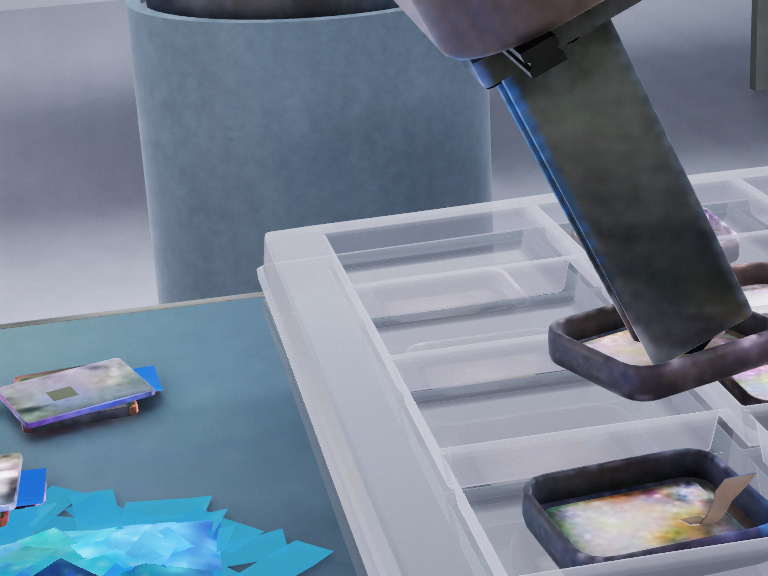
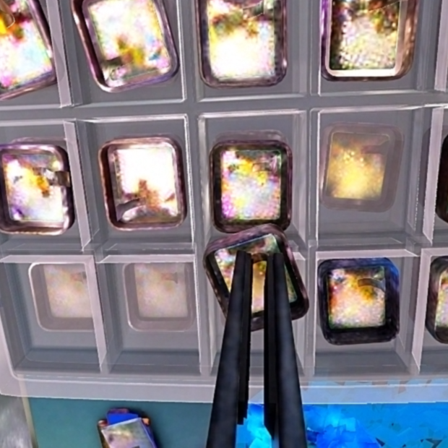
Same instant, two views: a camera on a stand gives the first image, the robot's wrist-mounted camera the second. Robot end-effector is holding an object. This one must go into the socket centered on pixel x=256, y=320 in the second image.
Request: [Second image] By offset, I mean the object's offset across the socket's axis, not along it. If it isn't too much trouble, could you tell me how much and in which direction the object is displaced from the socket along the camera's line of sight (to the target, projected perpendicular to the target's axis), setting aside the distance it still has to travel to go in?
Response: 27.9 mm toward the camera
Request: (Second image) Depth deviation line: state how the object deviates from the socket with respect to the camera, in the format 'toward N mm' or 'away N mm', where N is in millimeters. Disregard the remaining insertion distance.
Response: toward 27.9 mm
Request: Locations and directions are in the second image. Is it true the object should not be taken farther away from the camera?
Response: No
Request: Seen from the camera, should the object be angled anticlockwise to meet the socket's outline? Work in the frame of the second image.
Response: No
